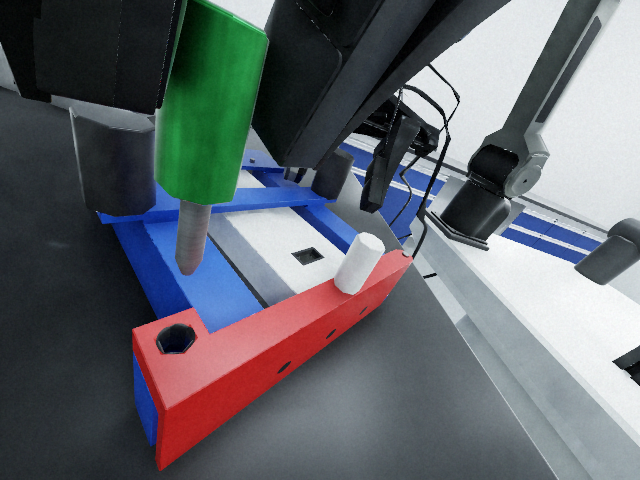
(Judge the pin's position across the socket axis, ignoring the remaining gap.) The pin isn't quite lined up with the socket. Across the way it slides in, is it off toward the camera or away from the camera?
away
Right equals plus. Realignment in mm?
-0.6 mm
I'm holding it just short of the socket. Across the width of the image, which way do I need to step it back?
To the left.
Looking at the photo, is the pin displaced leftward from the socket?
No
